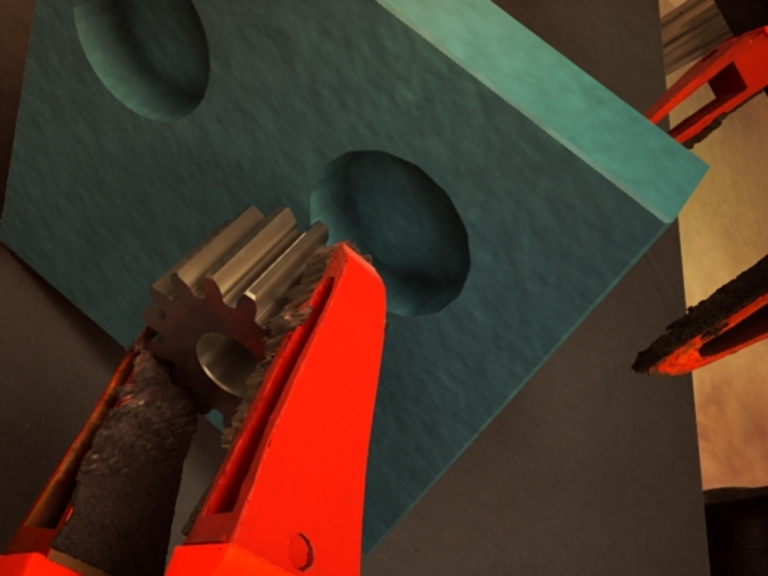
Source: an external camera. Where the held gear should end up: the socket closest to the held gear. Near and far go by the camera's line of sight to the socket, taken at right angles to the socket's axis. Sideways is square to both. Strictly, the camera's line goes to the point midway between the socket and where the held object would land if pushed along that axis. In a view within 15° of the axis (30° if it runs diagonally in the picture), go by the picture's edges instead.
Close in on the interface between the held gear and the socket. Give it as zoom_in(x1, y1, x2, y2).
zoom_in(130, 40, 570, 480)
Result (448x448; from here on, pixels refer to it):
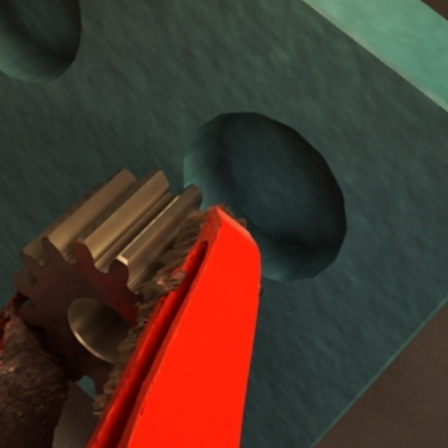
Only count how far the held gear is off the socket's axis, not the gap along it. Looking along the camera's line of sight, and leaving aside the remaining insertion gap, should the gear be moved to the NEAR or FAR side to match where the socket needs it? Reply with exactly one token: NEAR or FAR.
NEAR
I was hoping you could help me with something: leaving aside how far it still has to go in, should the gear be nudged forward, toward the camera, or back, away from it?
forward
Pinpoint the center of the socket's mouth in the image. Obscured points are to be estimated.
[261, 200]
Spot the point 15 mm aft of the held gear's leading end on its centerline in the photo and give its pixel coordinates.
[132, 299]
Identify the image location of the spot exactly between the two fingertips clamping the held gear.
[153, 249]
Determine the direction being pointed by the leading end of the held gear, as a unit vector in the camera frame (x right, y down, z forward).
[0.46, -0.56, 0.69]
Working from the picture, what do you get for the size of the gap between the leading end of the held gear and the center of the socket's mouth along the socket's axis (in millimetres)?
30
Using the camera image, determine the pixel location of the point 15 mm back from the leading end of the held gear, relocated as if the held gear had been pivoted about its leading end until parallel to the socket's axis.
[128, 294]
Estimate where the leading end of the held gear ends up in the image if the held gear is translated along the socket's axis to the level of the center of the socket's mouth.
[247, 191]
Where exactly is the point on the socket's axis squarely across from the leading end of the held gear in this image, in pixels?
[187, 265]
